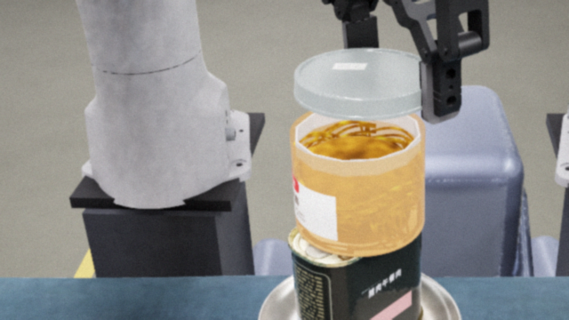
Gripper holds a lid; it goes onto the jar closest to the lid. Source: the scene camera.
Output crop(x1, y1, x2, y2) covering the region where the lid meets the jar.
crop(270, 0, 560, 290)
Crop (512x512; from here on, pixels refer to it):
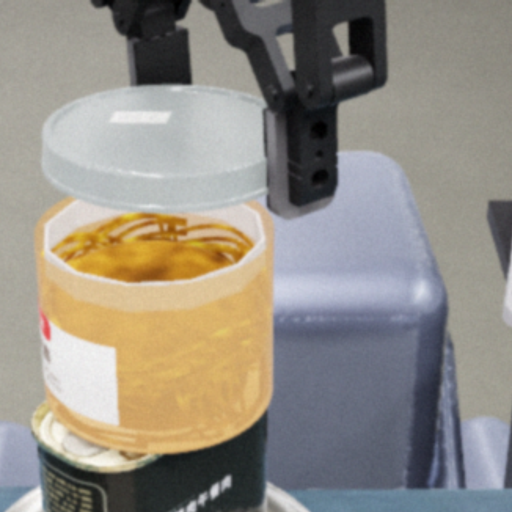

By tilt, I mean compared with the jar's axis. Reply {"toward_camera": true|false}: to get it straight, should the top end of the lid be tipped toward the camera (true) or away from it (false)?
{"toward_camera": true}

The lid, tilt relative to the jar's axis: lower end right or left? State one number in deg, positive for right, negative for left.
-1

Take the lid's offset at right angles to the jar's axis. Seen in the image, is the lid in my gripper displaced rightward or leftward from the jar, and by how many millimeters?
Rightward, 5.5 mm

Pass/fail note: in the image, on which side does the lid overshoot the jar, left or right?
Right

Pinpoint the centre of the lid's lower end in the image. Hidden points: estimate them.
(167, 161)

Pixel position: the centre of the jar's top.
(152, 231)

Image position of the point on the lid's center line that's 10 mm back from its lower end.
(167, 134)

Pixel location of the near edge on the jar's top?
(153, 284)

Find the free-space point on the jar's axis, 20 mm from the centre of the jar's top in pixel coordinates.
(151, 178)

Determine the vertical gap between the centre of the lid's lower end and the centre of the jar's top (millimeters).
25.3

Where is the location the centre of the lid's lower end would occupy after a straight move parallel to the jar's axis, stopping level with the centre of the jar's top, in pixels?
(168, 228)

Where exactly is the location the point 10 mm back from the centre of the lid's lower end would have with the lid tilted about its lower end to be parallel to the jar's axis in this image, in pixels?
(166, 134)
